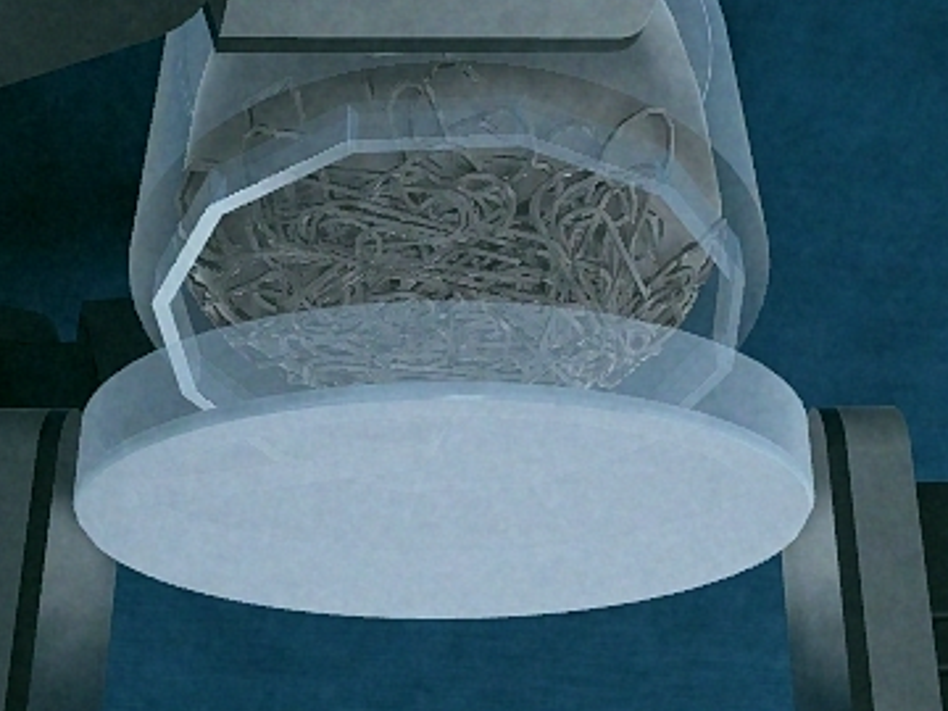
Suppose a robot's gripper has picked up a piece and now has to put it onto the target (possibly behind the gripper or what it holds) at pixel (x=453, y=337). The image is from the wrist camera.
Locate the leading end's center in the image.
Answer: [450, 451]
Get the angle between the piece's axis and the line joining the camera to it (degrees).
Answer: 70
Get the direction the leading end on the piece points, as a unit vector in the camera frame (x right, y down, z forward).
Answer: [-0.03, -0.91, 0.42]
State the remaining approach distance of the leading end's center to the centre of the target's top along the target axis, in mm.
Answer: 13.9 mm
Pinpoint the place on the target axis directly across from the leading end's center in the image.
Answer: [455, 466]
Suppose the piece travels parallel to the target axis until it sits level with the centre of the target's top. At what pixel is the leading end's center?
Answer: [448, 321]
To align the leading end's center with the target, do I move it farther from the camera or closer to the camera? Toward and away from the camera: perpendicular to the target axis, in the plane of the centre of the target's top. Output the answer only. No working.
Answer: farther
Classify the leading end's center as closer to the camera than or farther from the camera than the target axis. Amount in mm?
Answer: 2.3 mm closer
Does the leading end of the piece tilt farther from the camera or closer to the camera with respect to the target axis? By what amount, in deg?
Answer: 13 degrees closer
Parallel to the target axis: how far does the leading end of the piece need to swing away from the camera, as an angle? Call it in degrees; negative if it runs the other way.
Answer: 13
